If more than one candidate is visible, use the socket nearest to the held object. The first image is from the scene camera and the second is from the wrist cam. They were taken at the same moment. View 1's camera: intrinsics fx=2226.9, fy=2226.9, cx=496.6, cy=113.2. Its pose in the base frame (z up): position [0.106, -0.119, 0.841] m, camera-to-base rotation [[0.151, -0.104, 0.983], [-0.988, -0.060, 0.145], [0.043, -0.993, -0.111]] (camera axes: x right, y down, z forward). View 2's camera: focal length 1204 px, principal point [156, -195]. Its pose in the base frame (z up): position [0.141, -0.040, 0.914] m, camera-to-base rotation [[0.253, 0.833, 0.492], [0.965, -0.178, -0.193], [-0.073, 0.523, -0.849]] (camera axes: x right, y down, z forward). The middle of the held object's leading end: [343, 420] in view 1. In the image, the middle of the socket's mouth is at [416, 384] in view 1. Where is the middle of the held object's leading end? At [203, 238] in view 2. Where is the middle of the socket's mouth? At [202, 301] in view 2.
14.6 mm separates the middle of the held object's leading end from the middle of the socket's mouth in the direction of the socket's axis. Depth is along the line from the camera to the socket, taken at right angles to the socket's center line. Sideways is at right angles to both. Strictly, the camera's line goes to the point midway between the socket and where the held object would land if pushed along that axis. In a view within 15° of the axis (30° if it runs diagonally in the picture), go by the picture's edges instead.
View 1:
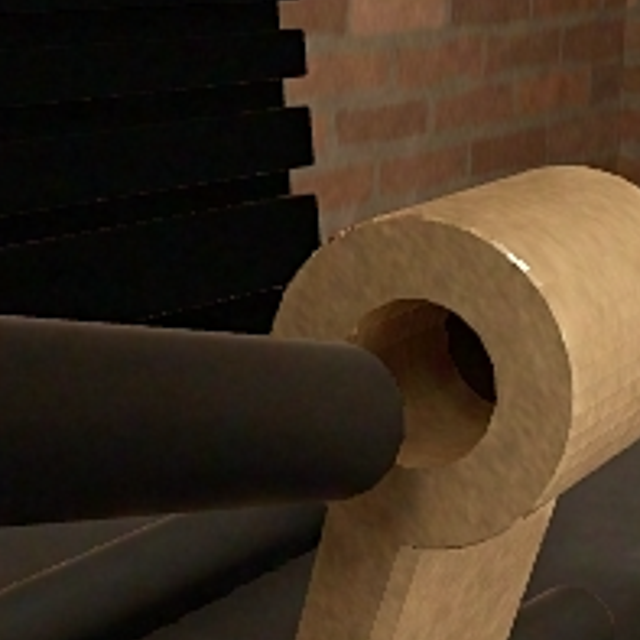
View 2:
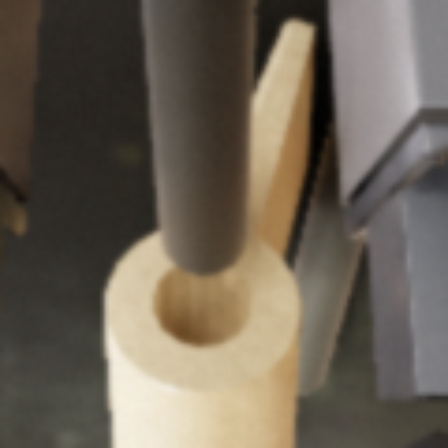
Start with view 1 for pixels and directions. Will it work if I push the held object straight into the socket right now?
No. Swing the held object's back end 10.6° toward the bottom of the picture and 6.4° away from the viewer, pivoting on its leading end. Then slide it straight in.
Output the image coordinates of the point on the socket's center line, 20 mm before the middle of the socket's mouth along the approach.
[317, 432]
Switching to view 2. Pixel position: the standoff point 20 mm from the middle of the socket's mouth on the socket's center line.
[202, 215]
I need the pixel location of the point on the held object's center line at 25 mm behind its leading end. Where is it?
[201, 152]
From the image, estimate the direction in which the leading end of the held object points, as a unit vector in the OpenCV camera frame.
[0.04, 0.72, 0.69]
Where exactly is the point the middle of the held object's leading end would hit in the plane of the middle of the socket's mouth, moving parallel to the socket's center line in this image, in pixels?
[204, 300]
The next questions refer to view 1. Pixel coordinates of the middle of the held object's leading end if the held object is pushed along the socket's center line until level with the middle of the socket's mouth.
[413, 386]
